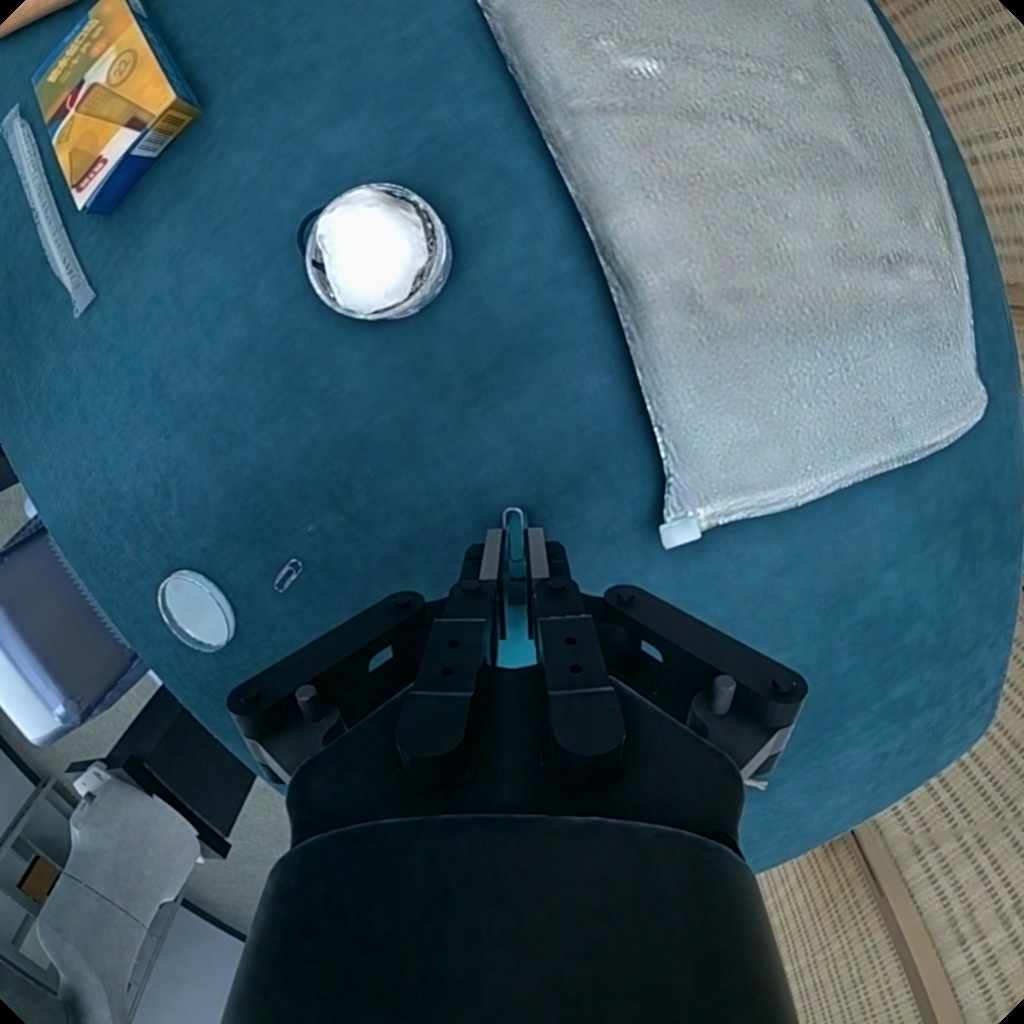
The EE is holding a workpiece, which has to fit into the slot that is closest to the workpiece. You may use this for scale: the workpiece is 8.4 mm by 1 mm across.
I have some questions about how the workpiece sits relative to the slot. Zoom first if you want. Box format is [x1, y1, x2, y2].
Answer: [450, 520, 560, 630]
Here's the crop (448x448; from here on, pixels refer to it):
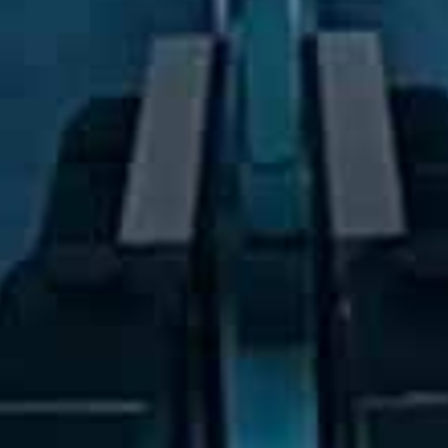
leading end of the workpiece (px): [275, 240]
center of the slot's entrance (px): [275, 238]
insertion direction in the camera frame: [-0.02, 0.93, 0.38]
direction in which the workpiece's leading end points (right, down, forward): [0.05, 0.93, 0.37]

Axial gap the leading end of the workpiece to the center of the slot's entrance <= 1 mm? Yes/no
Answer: no
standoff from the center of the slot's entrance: 2.9 mm
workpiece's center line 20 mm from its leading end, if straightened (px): [281, 40]
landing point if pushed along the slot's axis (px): [274, 267]

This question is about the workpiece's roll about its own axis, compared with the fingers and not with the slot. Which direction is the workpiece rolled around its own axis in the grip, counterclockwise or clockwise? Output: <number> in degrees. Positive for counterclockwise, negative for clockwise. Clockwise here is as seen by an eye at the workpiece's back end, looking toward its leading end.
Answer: -1.1

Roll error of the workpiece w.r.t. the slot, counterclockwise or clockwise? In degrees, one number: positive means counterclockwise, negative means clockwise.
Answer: -0.6

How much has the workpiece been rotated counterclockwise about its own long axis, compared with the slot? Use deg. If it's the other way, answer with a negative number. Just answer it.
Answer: -0.6

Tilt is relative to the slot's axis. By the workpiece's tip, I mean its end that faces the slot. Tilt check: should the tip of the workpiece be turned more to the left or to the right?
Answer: left

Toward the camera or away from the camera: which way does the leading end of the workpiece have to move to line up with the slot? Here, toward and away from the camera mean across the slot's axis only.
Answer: away

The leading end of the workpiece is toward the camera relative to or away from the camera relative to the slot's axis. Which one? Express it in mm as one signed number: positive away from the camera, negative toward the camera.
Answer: -5.2

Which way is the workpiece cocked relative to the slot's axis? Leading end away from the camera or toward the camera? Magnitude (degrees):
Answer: toward, 0.4°
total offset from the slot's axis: 5.2 mm
